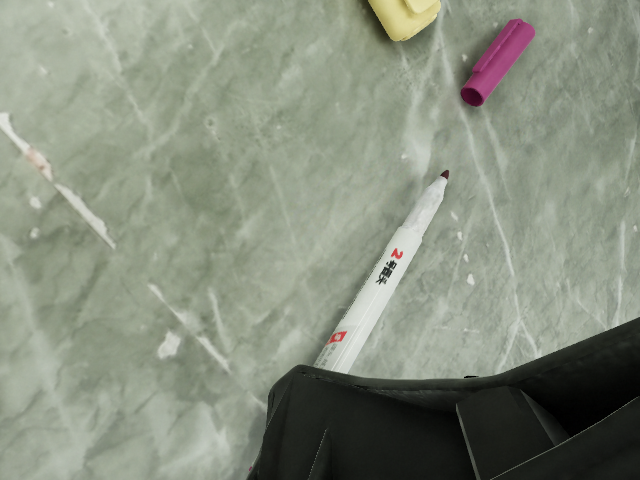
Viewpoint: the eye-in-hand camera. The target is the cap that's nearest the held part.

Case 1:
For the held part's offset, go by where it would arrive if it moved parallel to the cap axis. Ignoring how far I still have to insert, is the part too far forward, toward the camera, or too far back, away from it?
It's too far back.
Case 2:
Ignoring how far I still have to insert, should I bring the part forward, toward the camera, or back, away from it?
I should bring it forward.
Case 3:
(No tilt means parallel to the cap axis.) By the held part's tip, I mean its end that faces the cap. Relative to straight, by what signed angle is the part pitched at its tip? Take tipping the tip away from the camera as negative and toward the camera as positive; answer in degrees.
-13°
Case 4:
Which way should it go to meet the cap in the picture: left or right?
Left
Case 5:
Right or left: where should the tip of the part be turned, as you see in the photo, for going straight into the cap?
right
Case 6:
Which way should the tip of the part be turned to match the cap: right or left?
Right
